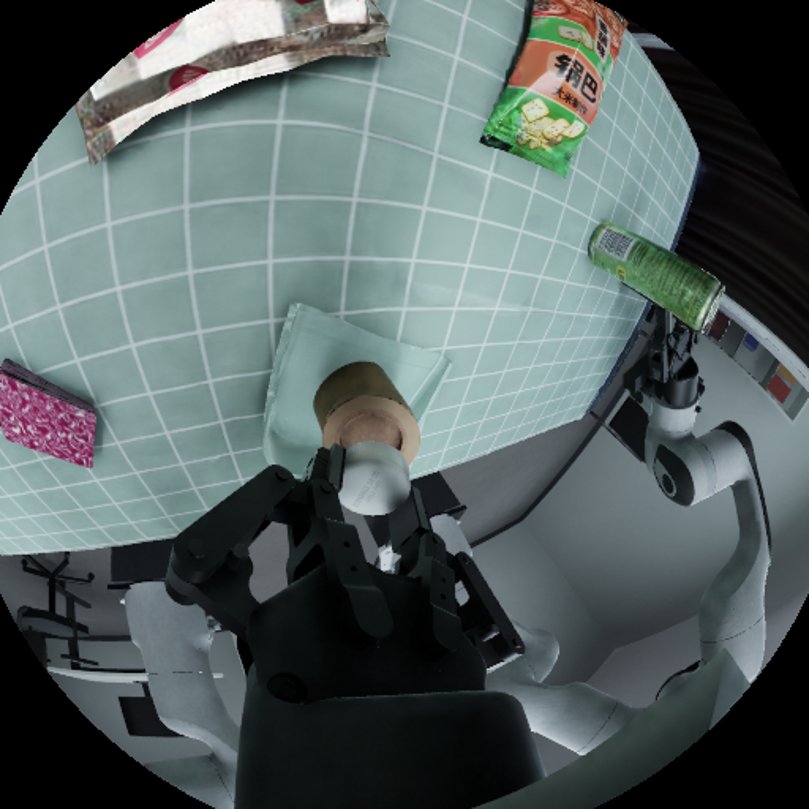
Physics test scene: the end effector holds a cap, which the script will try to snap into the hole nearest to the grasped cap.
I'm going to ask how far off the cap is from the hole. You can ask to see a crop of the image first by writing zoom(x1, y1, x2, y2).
zoom(270, 380, 440, 550)
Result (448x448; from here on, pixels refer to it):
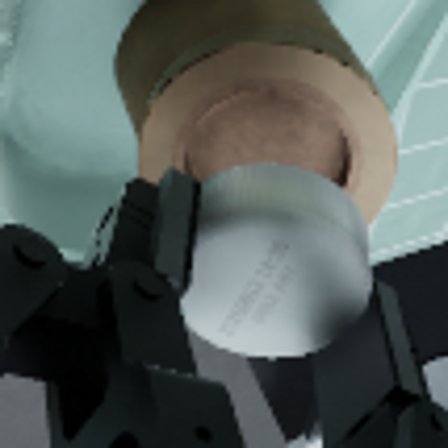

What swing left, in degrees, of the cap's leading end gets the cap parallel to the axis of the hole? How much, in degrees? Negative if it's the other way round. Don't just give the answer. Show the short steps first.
Leading end at (270, 241)
10 mm back along its center line: (268, 273)
If it were straight, that would be at (271, 269)
The difference has a component of 4.1 px left
At about 4.99 px/mm, that's 4.1 / 4.99 = 0.8 mm
Its back end leans asin(0.8 / 10) = 5° that way, so its leading end points right
So: +5

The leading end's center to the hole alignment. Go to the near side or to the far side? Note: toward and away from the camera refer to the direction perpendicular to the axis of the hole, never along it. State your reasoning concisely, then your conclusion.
Leading end at (270, 241), hole at (267, 165)
Gap along the axis ≈ 40.3 mm
Pushed straight in, it lands at (266, 154)
Its miss has a component of 10.4 px to the near side
Scale that way ≈ 3.43 px/mm
Offset = 10.4 / 3.43 = 3.0 mm
So: far side

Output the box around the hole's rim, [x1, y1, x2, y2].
[184, 89, 350, 234]

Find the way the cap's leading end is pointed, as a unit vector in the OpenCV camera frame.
[-0.03, -0.46, 0.89]
